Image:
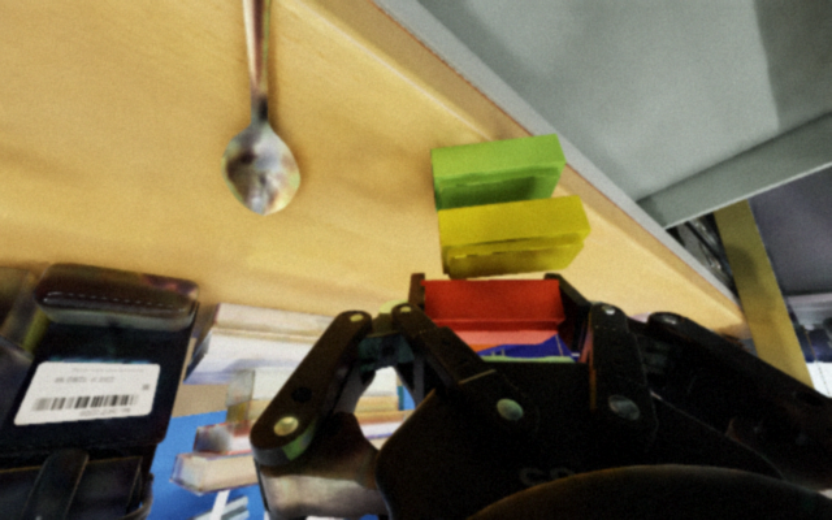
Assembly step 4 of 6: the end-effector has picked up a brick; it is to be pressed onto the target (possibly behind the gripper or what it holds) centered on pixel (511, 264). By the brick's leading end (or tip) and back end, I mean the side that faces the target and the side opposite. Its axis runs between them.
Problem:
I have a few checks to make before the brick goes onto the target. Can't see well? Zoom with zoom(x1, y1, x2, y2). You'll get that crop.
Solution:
zoom(380, 110, 690, 420)
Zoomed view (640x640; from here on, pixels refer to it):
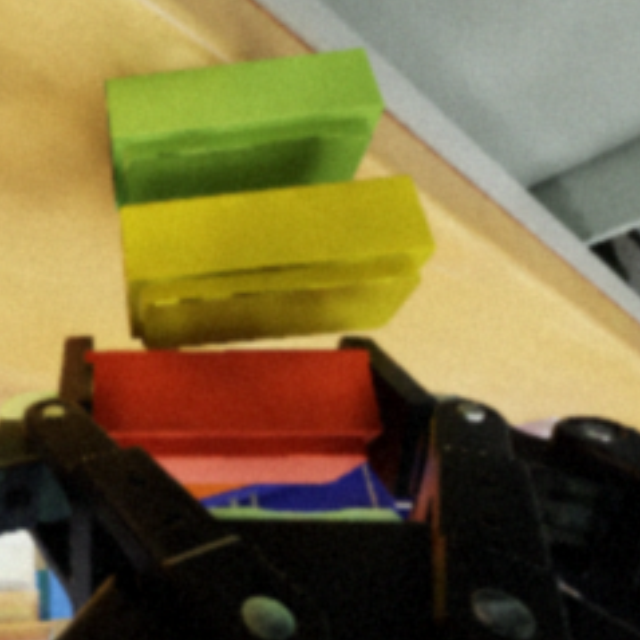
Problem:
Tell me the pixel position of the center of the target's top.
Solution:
(272, 318)
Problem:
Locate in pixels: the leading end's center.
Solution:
(213, 374)
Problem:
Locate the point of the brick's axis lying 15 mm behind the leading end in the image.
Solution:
(219, 434)
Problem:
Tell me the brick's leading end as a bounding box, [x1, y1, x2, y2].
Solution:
[84, 348, 368, 396]
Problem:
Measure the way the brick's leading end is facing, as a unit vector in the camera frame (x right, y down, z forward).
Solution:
[0.00, -0.89, 0.45]
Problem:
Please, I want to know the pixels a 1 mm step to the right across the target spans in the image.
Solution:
4.6
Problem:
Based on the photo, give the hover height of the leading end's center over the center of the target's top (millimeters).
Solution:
5.9 mm
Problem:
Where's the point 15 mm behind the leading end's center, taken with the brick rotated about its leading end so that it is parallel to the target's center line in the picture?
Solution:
(223, 434)
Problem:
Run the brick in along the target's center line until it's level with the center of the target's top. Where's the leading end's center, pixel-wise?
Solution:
(209, 352)
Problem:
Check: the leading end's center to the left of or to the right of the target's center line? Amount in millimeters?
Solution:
left, 15.6 mm
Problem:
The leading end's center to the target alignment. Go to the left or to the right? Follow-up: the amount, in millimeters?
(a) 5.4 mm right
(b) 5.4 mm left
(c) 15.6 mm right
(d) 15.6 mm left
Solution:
c
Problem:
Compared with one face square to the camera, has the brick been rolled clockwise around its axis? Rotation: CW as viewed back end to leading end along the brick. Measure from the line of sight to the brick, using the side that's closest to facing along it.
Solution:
yes
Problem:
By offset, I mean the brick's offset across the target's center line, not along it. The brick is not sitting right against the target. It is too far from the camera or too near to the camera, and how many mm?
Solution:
Too far from the camera, by 14.7 mm.
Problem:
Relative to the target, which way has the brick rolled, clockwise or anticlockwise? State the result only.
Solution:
clockwise
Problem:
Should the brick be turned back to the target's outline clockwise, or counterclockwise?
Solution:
counterclockwise
